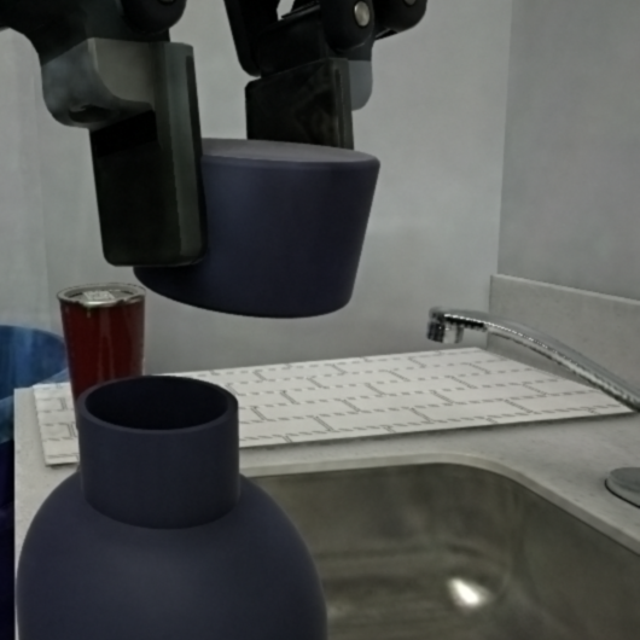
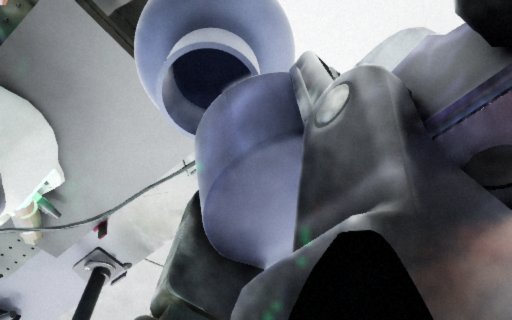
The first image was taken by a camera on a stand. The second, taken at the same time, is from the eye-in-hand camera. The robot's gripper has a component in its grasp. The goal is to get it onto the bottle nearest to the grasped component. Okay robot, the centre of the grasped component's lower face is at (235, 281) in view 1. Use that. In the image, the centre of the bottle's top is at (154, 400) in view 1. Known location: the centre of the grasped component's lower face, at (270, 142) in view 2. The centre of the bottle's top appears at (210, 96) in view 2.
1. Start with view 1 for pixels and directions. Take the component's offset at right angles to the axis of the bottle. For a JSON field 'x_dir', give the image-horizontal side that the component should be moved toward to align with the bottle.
left
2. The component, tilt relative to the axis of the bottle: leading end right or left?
Left
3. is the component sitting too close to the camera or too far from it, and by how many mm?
too close to the camera, 5.3 mm
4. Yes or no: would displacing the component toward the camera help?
No
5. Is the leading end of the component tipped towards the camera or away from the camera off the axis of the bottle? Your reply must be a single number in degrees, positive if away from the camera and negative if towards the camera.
7
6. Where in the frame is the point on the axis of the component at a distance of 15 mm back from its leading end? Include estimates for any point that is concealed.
(246, 210)
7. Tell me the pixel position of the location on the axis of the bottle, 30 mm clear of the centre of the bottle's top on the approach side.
(149, 273)
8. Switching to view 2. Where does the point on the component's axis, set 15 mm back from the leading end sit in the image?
(285, 176)
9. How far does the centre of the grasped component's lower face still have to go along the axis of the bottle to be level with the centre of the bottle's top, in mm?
28.5 mm
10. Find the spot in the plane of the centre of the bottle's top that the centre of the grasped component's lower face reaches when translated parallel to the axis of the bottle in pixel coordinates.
(263, 102)
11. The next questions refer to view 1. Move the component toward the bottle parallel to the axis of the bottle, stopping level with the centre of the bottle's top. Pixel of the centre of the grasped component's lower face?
(238, 412)
